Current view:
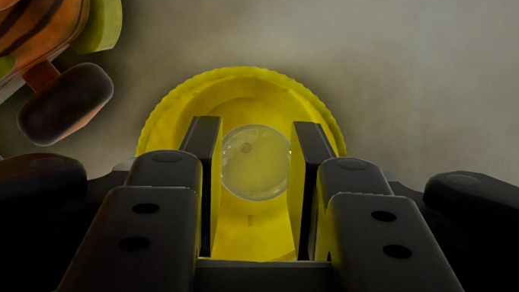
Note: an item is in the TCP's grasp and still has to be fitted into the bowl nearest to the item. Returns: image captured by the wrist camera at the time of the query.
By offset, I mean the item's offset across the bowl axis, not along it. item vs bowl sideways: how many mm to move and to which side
3 mm, left
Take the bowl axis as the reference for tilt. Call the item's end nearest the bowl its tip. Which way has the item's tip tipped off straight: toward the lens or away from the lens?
Toward the lens, by 9°.
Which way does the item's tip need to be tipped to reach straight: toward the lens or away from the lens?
Away from the lens, by 9°.
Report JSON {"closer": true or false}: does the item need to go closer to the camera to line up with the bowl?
{"closer": false}
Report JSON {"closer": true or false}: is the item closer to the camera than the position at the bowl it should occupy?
{"closer": true}
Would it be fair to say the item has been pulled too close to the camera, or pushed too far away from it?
pulled
